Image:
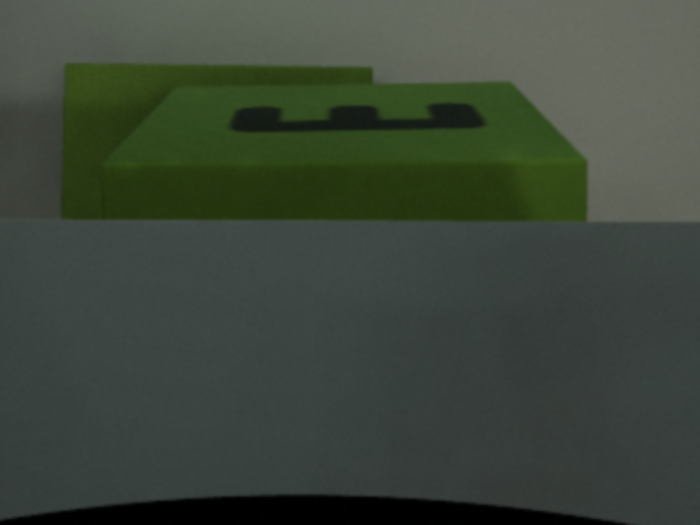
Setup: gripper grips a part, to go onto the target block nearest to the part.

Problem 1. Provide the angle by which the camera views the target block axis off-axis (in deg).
9.4
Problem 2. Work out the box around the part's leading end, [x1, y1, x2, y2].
[174, 81, 513, 406]
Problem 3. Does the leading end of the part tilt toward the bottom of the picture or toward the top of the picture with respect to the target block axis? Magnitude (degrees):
8.9° up
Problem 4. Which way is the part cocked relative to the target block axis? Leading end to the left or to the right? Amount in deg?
1.0° right
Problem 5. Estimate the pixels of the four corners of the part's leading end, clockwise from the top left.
(174, 86), (512, 81), (513, 406), (186, 405)
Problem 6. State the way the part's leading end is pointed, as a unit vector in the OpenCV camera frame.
[0.06, -0.11, 0.99]
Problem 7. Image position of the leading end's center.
(345, 247)
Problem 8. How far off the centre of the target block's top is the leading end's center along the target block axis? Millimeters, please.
Unclear from nearly end-on: about 2 to 20 mm. A look from the side would settle it.
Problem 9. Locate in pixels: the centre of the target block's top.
(215, 220)
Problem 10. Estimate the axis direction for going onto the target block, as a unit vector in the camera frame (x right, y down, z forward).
[0.05, 0.05, 1.00]
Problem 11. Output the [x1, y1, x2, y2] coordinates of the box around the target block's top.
[54, 59, 376, 385]
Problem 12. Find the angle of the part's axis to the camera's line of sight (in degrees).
17.6
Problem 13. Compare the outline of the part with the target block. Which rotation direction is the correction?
Clockwise
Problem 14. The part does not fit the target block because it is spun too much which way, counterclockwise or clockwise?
counterclockwise
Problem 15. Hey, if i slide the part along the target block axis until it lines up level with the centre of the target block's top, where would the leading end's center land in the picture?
(344, 238)
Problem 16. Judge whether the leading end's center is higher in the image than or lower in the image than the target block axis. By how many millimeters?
3 mm lower
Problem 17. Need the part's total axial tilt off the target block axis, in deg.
8.9
